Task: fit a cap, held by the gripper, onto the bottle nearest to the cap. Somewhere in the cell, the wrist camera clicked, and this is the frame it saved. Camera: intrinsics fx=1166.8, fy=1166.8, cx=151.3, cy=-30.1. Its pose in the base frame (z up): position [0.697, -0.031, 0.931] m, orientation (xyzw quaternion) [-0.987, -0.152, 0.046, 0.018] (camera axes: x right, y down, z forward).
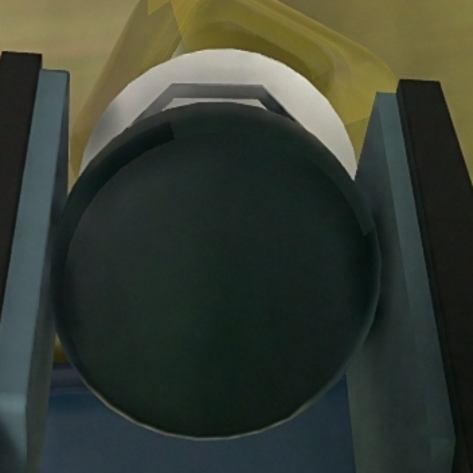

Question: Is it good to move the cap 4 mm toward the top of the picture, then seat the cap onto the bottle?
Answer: No. Swing the cap's back end 5.1 degrees to the left and 4.4 degrees toward the top of the picture, pivoting on its leading end. Then make that move, and push it straight on.
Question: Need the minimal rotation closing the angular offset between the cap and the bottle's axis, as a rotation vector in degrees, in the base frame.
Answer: [-3, -6, 0]
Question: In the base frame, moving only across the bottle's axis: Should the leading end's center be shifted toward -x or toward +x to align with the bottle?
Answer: -x
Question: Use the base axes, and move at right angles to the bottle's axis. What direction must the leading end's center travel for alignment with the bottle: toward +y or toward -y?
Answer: +y
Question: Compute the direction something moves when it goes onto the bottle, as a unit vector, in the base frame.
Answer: [0.00, 0.00, -1.00]
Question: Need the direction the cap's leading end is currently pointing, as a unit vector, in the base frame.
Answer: [-0.11, 0.05, -0.99]
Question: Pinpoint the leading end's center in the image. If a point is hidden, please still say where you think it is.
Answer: [210, 257]
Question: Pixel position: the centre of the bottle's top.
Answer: [215, 198]
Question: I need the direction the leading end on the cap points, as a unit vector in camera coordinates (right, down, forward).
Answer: [0.00, -0.03, 1.00]
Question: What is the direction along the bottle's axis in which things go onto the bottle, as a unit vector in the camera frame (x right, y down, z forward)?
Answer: [0.09, 0.05, 1.00]
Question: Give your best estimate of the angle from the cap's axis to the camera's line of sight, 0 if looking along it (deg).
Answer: 15.7
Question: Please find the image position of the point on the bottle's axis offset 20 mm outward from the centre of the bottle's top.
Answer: [208, 229]
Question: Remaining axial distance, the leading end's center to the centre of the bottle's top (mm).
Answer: Can't tell exactly from nearly end-on: roughly 3 to 17 mm. A look from the side would help.
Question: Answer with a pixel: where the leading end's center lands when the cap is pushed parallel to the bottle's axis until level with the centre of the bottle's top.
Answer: [214, 236]
